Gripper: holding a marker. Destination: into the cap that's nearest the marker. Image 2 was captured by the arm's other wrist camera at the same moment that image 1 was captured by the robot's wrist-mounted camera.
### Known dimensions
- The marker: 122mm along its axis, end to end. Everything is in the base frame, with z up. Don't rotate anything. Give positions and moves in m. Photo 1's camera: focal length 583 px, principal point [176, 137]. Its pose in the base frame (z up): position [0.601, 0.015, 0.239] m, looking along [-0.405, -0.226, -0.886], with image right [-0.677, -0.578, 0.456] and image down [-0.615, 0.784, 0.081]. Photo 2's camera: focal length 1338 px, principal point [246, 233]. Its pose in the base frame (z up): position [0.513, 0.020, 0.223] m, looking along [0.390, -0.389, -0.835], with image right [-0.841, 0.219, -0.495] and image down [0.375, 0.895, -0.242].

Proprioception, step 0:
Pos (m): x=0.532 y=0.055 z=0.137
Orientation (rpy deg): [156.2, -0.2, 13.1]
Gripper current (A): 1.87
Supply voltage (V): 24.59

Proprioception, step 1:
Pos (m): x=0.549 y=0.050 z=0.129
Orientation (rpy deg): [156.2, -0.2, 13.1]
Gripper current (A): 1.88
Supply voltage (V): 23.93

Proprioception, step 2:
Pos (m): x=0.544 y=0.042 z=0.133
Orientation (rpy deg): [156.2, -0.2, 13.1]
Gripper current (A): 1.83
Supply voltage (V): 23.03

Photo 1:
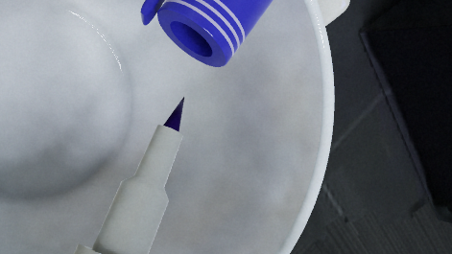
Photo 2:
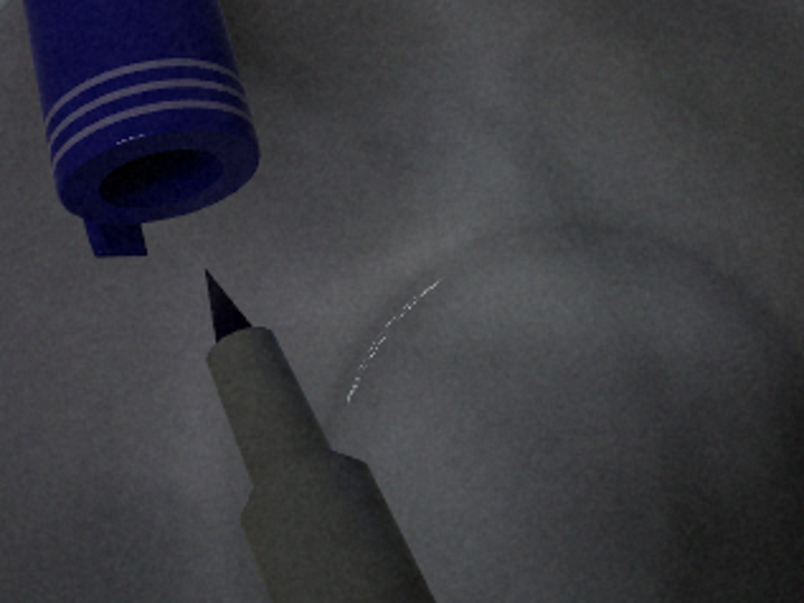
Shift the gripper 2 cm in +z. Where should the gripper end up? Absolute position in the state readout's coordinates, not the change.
x=0.544 y=0.042 z=0.153
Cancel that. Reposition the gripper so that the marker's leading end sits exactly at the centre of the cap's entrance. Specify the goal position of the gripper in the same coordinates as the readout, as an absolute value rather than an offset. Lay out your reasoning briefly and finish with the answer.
Now at x=0.544 y=0.042 z=0.133
Move by x=0.005 y=-0.011 z=-0.005
x: 0.544 + 0.005 = 0.549
y: 0.042 - 0.011 = 0.031
z: 0.133 - 0.005 = 0.128
Answer: x=0.549 y=0.031 z=0.128
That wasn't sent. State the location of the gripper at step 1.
x=0.549 y=0.050 z=0.129
